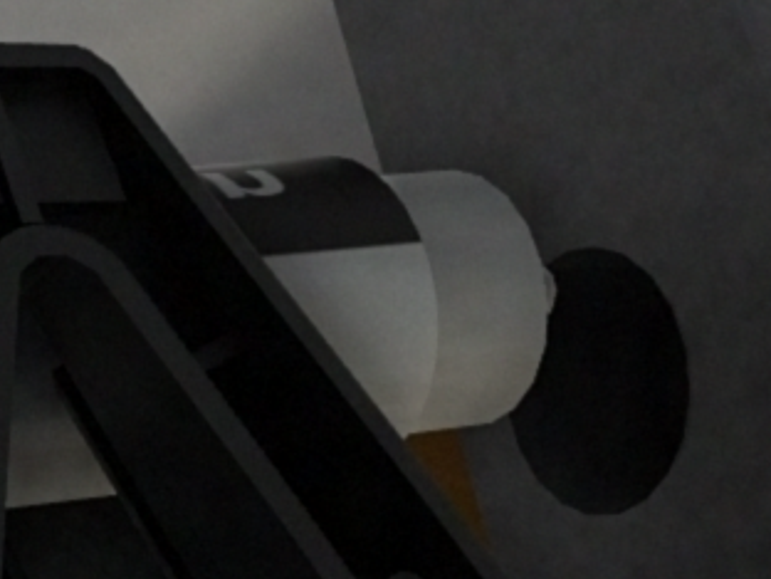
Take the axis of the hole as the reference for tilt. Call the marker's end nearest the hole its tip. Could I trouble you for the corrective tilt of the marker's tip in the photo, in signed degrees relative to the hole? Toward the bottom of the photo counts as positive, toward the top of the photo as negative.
+4°
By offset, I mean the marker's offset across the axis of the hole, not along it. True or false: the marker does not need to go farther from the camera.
False
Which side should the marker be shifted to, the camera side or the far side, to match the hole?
The far side, 1 mm.
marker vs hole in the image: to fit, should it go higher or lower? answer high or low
low
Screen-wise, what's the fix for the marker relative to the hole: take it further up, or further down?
Take it further down on the screen.
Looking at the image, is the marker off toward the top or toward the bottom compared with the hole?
It's off toward the top of the image.
